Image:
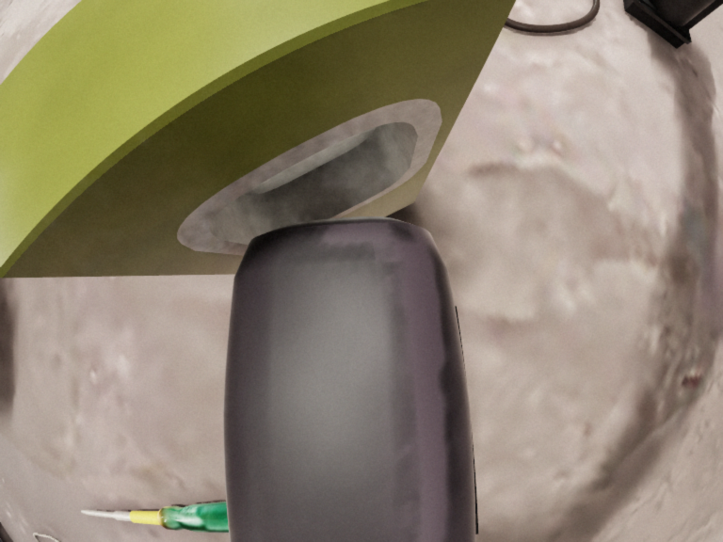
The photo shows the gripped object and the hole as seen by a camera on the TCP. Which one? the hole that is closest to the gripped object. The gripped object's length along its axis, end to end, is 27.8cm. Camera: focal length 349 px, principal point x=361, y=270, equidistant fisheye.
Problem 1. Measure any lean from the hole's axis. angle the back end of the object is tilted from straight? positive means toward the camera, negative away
+12°

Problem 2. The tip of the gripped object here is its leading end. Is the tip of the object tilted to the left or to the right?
The tip is tilted to the right.

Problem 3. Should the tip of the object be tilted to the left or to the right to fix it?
The tip should be tilted to the left.

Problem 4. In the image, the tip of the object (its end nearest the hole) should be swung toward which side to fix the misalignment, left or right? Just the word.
left
